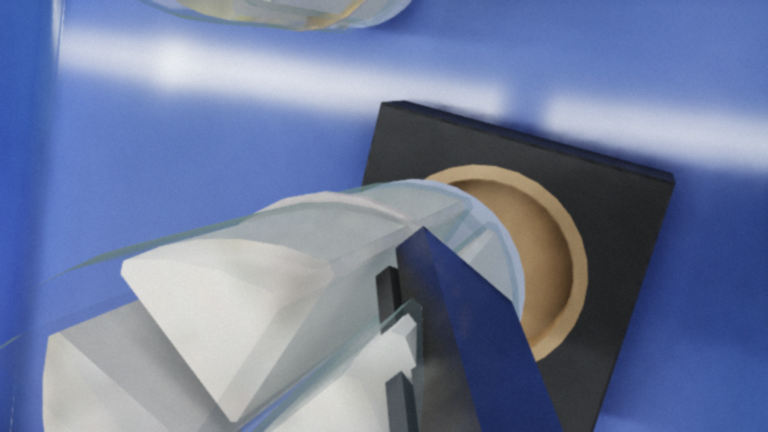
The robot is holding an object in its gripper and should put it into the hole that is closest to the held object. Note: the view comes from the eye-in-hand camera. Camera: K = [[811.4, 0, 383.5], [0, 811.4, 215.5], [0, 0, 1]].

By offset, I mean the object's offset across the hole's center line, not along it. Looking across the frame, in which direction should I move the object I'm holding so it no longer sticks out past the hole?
To the right.

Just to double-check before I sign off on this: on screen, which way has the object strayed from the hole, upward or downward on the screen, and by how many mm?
Upward, 6.0 mm

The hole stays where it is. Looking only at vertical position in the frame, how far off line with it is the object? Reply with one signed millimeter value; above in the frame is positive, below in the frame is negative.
+6.0 mm
